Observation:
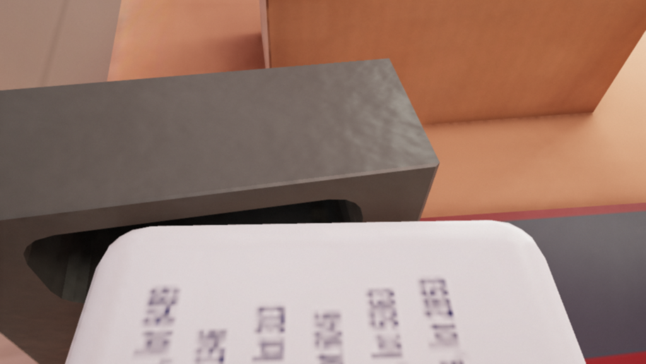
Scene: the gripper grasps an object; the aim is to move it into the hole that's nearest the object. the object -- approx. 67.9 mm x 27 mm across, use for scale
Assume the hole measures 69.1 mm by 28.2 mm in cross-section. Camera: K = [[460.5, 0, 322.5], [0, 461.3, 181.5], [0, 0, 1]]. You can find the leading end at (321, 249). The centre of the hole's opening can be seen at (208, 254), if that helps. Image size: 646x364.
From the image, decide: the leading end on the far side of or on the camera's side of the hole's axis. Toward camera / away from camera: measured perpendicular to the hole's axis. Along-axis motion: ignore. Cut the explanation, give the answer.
Camera's side
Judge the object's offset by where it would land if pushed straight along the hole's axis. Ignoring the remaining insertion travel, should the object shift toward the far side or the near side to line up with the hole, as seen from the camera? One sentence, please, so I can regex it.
It should shift toward the far side.
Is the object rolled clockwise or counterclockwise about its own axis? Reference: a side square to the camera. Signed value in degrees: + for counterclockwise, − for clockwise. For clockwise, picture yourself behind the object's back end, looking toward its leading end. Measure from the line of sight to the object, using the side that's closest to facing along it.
-1
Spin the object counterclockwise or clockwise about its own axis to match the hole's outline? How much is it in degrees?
Clockwise, 2 deg
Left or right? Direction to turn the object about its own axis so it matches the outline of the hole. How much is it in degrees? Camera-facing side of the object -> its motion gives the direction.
Right, 2 deg
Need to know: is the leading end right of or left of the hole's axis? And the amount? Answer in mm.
Right, 21.6 mm
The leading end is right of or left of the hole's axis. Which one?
Right
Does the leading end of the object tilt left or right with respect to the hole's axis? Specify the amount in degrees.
Right, 10 deg
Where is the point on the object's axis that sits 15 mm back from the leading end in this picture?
(324, 333)
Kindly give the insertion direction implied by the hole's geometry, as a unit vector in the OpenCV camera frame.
[-0.19, -0.75, 0.63]
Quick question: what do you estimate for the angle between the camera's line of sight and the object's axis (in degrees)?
58 deg
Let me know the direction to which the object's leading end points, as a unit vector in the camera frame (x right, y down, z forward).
[-0.03, -0.77, 0.64]
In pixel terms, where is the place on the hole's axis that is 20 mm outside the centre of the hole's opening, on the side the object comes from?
(212, 342)
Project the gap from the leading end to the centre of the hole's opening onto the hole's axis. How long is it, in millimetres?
15.1 mm
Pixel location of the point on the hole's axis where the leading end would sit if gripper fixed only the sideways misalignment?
(211, 318)
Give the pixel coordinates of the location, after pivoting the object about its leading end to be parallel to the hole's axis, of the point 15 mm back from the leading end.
(340, 332)
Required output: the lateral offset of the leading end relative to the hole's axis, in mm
29.5 mm
